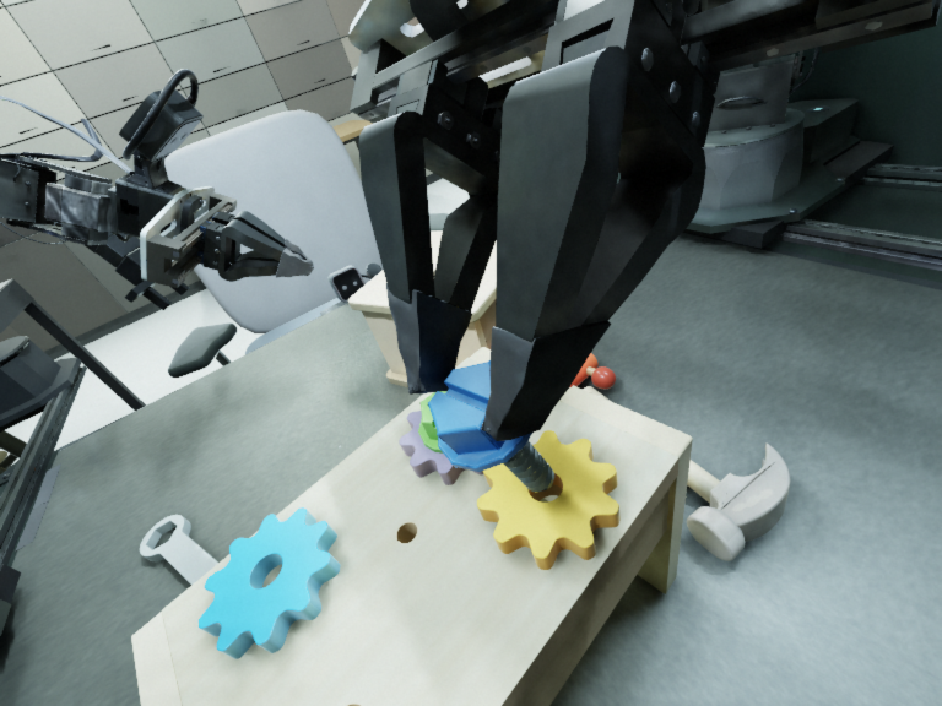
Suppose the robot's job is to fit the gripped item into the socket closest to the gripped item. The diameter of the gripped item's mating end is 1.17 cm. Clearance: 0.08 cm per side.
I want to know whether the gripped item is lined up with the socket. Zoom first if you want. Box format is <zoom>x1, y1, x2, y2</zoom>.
<zoom>490, 390, 640, 540</zoom>
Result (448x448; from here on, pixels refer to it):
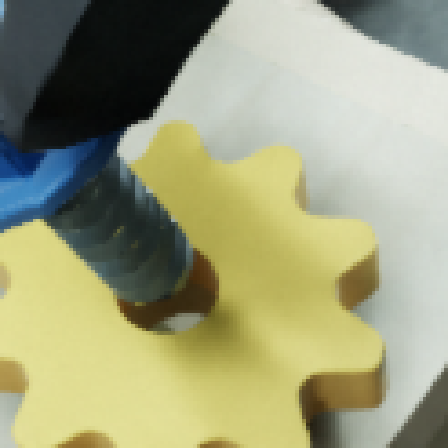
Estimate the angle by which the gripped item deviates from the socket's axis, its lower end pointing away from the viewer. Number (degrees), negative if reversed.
5
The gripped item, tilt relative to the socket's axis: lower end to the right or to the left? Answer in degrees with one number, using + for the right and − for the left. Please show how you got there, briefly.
Lower end at [154, 263]
20 mm back along its center line: [88, 191]
If it were straight, that would be at [126, 164]
The difference has a component of 43.8 px to the left
At about 8.59 px/mm, that's 43.8 / 8.59 = 5.1 mm
Its upper end leans asin(5.1 / 20) = 15° that way, so its lower end points to the right
So: 15
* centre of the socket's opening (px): [165, 286]
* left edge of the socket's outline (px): [115, 298]
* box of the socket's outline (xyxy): [114, 241, 218, 333]
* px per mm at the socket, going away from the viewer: 6.8
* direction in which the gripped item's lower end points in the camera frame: [0.49, 0.61, 0.62]
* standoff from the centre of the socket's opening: 5.1 mm
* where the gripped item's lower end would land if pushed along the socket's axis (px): [160, 286]
